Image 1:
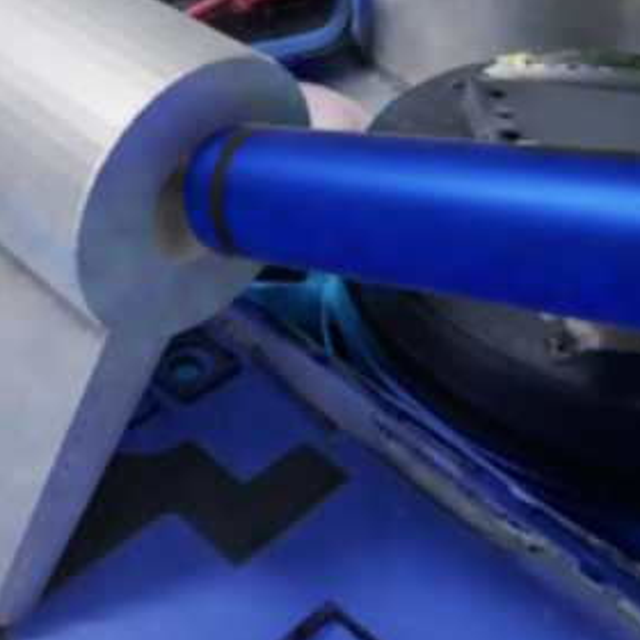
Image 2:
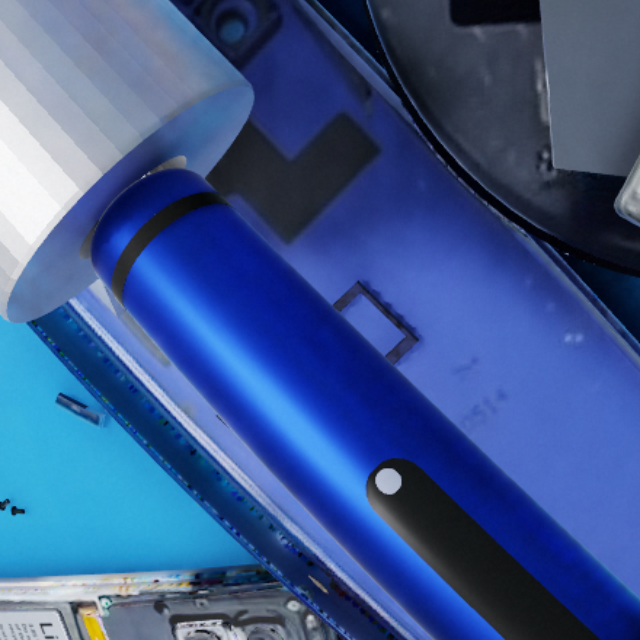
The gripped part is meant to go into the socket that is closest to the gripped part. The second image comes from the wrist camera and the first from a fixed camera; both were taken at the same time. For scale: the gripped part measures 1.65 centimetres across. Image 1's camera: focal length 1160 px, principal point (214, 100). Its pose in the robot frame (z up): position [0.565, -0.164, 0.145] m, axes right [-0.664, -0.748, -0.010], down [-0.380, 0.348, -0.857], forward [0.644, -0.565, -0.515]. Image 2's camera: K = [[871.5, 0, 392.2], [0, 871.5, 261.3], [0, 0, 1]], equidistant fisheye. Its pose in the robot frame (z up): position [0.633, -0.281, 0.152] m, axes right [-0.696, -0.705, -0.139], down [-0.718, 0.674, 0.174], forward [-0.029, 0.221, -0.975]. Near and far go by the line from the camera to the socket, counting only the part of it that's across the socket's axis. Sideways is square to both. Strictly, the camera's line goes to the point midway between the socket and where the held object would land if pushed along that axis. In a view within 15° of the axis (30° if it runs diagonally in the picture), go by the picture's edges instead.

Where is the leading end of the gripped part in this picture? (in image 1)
(221, 188)
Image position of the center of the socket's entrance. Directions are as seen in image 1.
(203, 202)
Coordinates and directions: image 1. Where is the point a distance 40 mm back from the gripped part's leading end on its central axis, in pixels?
(508, 223)
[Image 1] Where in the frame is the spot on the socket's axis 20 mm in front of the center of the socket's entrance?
(317, 277)
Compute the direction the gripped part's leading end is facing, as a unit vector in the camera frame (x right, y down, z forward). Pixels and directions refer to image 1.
[-0.71, -0.04, 0.70]
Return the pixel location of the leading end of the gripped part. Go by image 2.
(141, 217)
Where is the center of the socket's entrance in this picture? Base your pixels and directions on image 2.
(133, 208)
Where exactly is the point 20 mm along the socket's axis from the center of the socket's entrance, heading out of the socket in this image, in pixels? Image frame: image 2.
(249, 331)
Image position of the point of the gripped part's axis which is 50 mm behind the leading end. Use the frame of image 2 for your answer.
(458, 545)
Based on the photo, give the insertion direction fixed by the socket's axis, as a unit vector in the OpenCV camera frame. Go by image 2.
[-0.70, -0.72, -0.03]
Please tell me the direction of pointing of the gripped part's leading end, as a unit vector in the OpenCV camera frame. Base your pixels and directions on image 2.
[-0.70, -0.64, 0.32]
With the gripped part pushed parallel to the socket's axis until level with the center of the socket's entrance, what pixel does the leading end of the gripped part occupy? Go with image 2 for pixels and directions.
(129, 203)
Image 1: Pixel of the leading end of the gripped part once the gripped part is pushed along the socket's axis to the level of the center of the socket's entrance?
(210, 180)
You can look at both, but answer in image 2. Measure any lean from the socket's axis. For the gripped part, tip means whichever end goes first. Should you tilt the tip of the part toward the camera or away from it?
toward
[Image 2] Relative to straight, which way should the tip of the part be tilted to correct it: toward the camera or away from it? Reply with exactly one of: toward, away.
toward
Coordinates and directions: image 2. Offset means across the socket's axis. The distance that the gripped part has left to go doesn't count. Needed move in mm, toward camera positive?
-3 mm
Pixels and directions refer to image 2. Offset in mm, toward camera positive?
3 mm
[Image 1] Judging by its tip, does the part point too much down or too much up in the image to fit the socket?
down
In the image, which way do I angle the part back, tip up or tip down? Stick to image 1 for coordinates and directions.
Tip up
